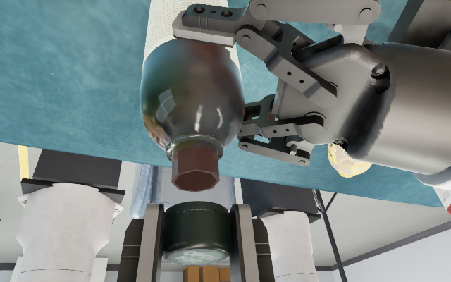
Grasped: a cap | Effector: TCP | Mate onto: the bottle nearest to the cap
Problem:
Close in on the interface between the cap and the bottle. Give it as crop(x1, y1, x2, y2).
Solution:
crop(130, 120, 280, 270)
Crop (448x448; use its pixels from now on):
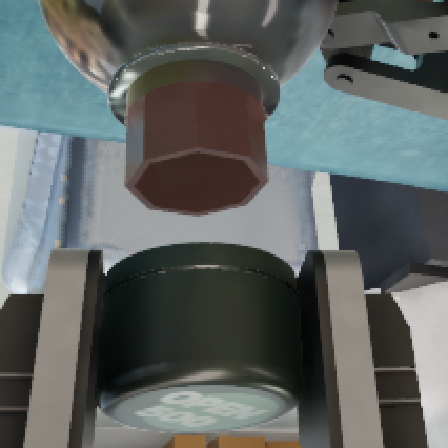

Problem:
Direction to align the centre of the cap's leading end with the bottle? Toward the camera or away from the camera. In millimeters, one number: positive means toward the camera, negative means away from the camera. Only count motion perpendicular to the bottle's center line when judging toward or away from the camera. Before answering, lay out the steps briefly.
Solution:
Leading end at [200, 282], bottle at [197, 184]
Gap along the axis ≈ 19.8 mm
Pushed straight on, it lands at [198, 169]
Its miss has a component of 15.0 px toward the camera
Scale that way ≈ 2.85 px/mm
Offset = 15.0 / 2.85 = 5.3 mm
Final answer: -5.3

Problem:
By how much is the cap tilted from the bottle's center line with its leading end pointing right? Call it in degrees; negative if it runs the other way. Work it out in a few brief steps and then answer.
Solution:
Leading end at [200, 282]
10 mm back along its center line: [200, 347]
If it were straight, that would be at [202, 347]
The difference has a component of 1.7 px left
At about 6.84 px/mm, that's 1.7 / 6.84 = 0.2 mm
Its back end leans asin(0.2 / 10) = 1° that way, so its leading end points right
Final answer: 1

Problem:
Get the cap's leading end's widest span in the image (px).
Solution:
194 px

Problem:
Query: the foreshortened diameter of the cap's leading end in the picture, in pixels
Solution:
76 px

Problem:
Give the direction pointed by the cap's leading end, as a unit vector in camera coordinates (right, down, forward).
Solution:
[-0.06, -0.80, 0.60]

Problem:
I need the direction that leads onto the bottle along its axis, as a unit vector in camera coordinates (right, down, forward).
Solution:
[-0.08, -0.80, 0.59]

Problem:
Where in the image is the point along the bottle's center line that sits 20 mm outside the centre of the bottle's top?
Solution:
[199, 296]

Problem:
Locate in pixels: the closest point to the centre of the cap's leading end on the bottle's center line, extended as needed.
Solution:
[199, 295]
